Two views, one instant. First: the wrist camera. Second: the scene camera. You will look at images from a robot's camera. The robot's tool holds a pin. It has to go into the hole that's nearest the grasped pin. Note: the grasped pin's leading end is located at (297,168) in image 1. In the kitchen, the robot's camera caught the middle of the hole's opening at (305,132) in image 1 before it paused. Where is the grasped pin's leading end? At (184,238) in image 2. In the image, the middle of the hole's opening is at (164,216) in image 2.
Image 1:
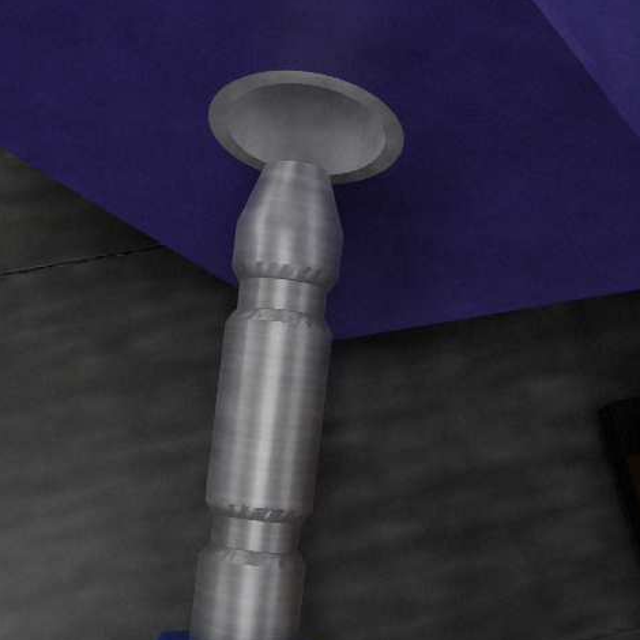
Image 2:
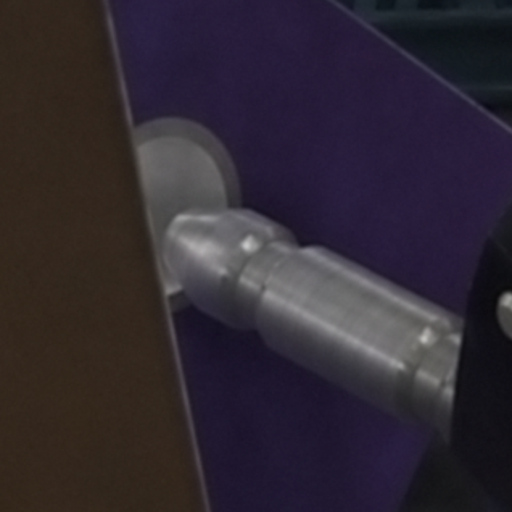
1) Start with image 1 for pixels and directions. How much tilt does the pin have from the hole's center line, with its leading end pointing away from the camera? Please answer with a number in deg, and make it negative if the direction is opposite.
-14
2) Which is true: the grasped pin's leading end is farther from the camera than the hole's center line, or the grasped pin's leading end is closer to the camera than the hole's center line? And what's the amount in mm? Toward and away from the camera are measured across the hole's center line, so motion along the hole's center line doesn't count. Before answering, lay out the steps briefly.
Image 1: leading end at (297,168), hole at (305,132)
Image 2: leading end at (184,238), hole at (164,216)
Let g be the gap along the axis, d the offset away from image 1's camera, and s the offset to the right in image 1
s ≈ -0.3 mm
In image 1 it looks 3.9 mm out along the axis: 0.85 g + 0.53 d = 3.9
In image 2 it looks 1.8 mm across the axis (down is positive): 0.86 d - 0.51 s = 1.8
Solving: g = 3.4 mm, d = 1.9 mm
So: farther, 1.9 mm
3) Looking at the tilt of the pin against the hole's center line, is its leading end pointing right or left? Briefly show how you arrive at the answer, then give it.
Leading end at (297,168)
50 mm back along its center line: (246,612)
If it were straight, that would be at (226,613)
The difference has a component of 20.1 px right
At about 9.49 px/mm, that's 20.1 / 9.49 = 2.1 mm
Its back end leans asin(2.1 / 50) = 2° that way, so its leading end points left
So: left
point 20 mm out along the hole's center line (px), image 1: (279,297)
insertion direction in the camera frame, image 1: [0.14, -0.96, 0.26]
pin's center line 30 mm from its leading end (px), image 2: (379,341)
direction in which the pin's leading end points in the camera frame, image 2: [-0.67, -0.39, 0.63]
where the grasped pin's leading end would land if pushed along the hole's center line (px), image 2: (165,233)
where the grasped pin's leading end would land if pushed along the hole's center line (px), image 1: (301,141)
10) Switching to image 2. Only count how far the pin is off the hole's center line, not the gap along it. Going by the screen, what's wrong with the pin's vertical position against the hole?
It's low
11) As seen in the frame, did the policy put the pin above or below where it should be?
Below
